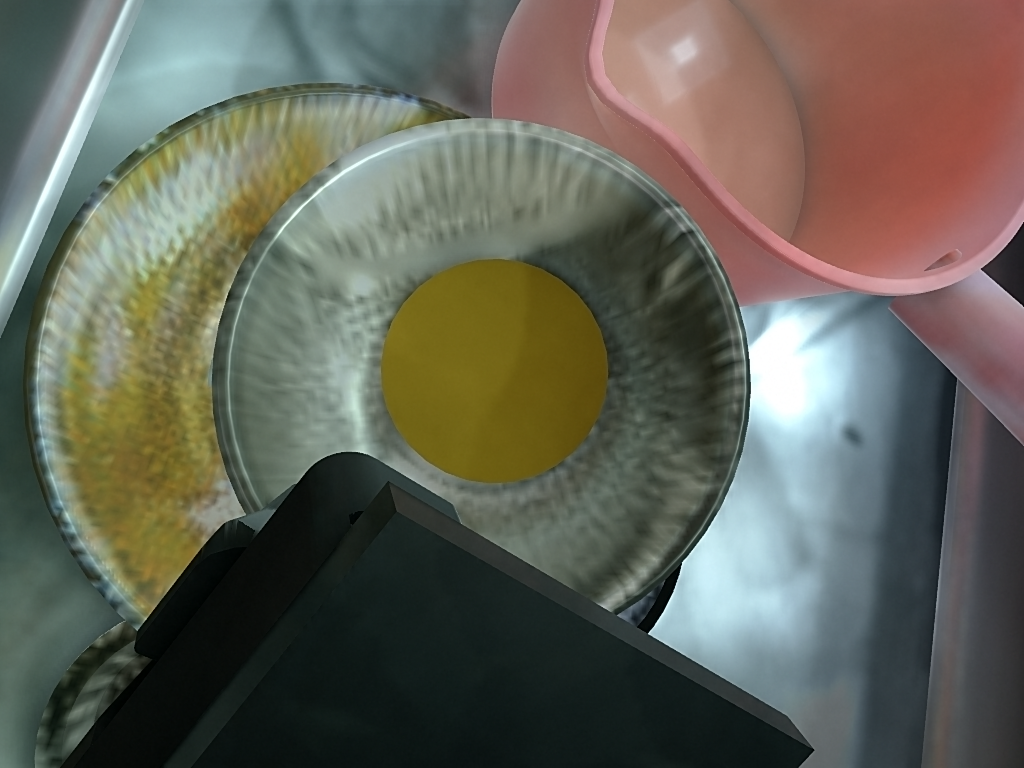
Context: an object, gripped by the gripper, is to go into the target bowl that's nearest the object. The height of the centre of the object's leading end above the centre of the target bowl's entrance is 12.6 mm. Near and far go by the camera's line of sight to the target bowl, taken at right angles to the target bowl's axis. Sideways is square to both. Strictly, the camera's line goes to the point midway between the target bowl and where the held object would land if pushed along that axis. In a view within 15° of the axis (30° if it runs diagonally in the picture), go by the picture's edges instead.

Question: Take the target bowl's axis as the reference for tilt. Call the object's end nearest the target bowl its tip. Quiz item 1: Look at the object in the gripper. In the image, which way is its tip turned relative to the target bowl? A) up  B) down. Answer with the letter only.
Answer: B
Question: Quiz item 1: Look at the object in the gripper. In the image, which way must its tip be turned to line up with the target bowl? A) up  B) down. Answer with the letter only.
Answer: A
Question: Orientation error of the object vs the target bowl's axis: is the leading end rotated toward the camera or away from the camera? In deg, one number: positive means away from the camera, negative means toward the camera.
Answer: 19.9
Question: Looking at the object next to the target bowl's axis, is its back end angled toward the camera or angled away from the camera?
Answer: toward
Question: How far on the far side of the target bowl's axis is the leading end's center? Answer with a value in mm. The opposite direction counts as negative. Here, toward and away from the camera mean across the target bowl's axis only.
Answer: 19.1
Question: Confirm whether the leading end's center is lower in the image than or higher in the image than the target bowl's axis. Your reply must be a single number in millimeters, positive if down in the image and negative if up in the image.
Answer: 16.5
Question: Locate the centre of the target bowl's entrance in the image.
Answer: (386, 378)
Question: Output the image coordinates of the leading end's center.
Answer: (485, 399)
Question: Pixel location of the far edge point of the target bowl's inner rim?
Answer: (616, 278)
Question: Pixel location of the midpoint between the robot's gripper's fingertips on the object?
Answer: (311, 518)
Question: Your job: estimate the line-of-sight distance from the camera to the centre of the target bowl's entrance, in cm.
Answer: 22.2 cm
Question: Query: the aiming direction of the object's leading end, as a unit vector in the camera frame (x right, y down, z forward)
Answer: [-0.03, 0.14, 0.99]
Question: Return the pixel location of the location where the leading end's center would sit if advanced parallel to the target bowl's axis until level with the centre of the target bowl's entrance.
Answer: (469, 405)
